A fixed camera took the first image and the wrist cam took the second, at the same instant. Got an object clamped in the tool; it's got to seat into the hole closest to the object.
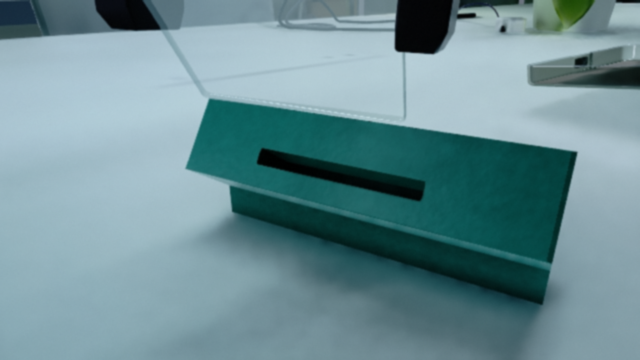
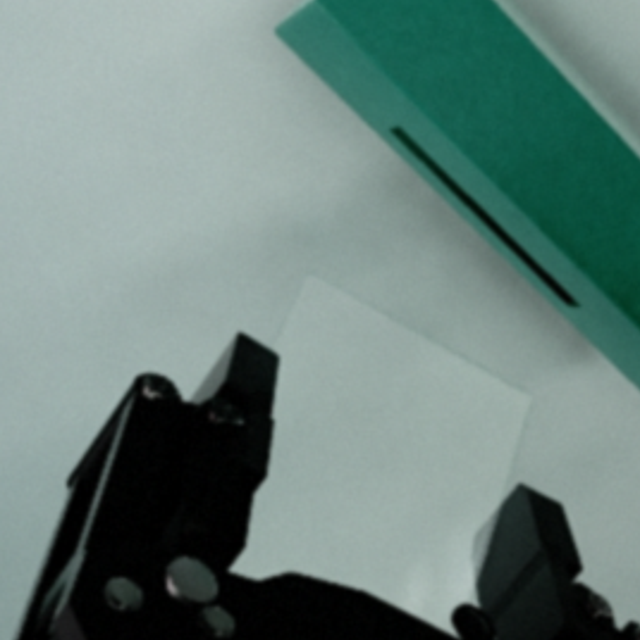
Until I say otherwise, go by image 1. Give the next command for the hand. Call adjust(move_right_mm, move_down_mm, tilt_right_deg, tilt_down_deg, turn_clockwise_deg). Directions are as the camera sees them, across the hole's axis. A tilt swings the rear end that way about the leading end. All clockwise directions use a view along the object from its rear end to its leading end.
adjust(-3.7, 8.0, -15, 13, 7)
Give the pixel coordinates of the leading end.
[298, 107]
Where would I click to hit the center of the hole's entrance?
[332, 171]
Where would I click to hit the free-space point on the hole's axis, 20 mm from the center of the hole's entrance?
[300, 151]
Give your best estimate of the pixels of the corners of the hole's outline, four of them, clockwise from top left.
[261, 147], [426, 181], [421, 201], [256, 163]
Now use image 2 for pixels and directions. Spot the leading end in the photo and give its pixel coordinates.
[425, 334]
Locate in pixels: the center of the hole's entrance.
[487, 220]
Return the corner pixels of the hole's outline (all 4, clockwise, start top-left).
[388, 129], [399, 126], [582, 307], [568, 306]
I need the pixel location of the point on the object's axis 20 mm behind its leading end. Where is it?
[387, 431]
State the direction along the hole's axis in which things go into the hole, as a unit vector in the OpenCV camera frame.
[0.60, -0.74, 0.30]
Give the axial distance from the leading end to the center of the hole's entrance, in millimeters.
28.0
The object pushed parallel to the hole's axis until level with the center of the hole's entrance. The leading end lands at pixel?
[511, 222]
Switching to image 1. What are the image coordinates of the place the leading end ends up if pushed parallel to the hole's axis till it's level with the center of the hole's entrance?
[344, 144]
